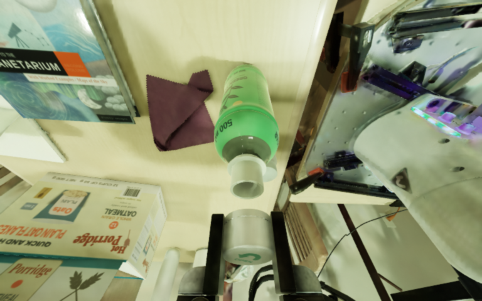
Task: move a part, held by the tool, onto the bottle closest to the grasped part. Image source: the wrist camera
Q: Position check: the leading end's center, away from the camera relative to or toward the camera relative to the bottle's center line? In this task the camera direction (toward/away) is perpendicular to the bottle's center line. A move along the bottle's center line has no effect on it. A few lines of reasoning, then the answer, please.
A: Leading end at (247, 221), bottle at (246, 190)
Gap along the axis ≈ 21.7 mm
Pushed straight on, it lands at (247, 192)
Its miss has a component of 1.8 px away from the camera
Scale that way ≈ 0.75 px/mm
Offset = 1.8 / 0.75 = 2.4 mm
Answer: Away

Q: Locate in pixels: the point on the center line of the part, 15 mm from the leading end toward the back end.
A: (248, 246)

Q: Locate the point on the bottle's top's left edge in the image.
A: (229, 190)

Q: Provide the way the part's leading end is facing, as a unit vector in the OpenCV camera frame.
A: [0.00, -0.63, 0.77]

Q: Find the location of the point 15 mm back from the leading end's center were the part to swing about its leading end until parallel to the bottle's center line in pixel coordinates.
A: (247, 246)
